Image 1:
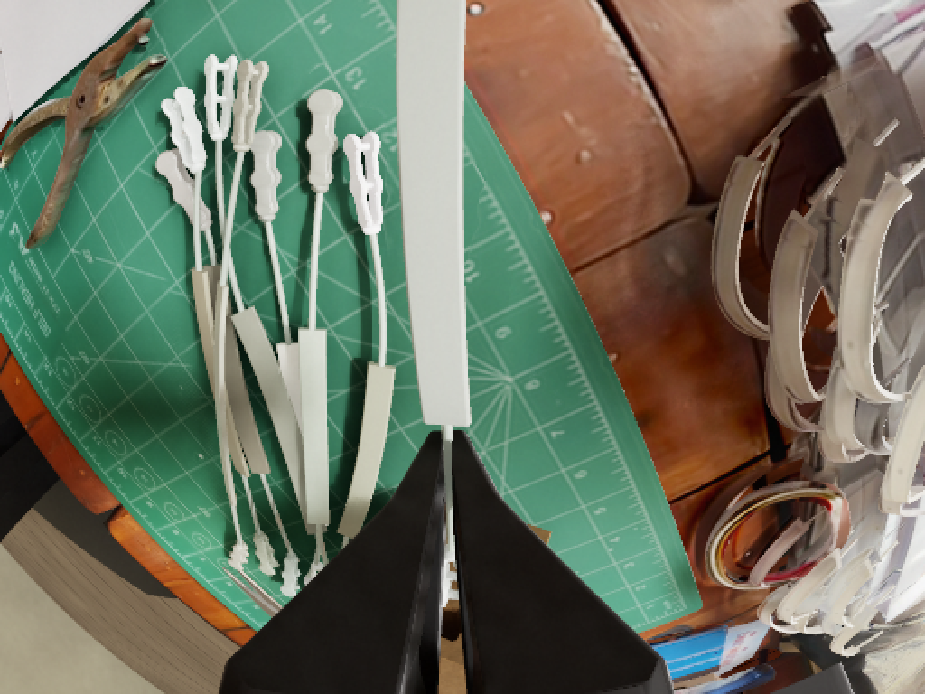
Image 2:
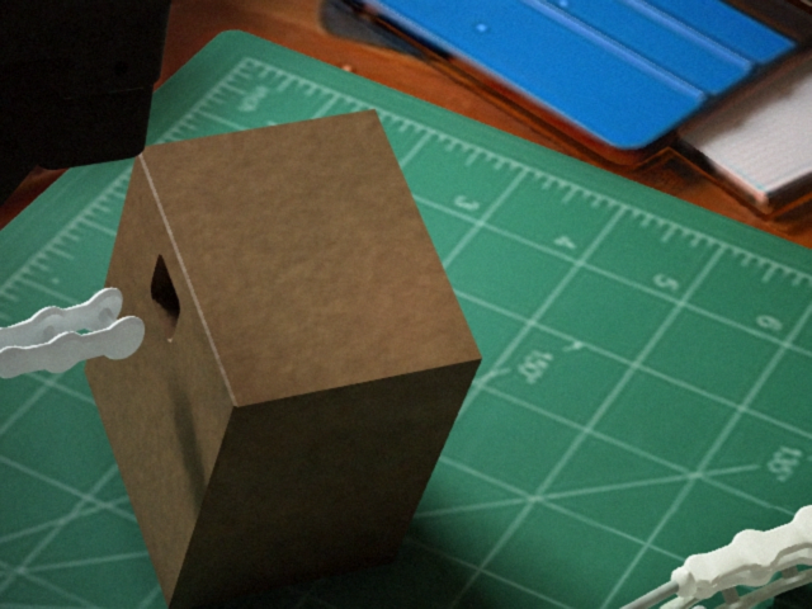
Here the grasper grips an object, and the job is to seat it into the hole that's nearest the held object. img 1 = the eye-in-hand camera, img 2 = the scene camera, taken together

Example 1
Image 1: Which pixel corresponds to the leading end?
x=456, y=600
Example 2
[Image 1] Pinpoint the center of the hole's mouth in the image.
x=445, y=620
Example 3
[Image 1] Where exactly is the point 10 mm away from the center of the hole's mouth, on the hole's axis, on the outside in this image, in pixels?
x=450, y=605
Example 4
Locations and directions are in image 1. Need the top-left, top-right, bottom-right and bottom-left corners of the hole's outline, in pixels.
x=436, y=599, x=470, y=613, x=456, y=642, x=420, y=627
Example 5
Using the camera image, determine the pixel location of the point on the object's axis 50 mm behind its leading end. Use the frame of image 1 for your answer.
x=445, y=515
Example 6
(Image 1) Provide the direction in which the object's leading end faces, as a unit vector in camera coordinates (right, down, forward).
[0.05, 0.85, 0.53]
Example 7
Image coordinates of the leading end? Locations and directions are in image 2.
x=131, y=320
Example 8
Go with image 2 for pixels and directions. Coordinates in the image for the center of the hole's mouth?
x=164, y=299
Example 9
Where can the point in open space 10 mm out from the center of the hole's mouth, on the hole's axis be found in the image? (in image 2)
x=112, y=308
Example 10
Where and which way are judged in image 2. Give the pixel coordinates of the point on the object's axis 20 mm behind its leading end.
x=37, y=341
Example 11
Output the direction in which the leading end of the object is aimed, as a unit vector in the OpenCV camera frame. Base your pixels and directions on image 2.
[0.79, -0.19, 0.58]
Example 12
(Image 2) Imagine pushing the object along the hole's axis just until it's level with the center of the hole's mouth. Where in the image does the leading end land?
x=158, y=315
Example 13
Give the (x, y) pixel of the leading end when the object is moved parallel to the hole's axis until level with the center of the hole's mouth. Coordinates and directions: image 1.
x=454, y=608
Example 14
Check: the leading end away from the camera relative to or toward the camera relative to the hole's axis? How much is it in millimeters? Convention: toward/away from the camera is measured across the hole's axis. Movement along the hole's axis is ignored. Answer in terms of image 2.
Away, 5.8 mm
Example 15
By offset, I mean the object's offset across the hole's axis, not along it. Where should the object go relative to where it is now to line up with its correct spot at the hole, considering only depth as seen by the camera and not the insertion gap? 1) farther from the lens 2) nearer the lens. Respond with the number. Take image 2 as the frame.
2
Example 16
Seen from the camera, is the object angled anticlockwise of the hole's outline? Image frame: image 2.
Yes
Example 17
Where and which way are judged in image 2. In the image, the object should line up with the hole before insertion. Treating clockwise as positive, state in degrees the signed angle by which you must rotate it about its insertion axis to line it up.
+11°
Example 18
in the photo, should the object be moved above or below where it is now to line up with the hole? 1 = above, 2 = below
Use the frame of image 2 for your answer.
1
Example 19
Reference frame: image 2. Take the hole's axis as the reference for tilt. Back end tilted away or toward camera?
toward
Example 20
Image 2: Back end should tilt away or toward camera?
away
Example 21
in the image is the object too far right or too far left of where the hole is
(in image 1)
too far right
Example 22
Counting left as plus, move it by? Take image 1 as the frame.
1.6 mm
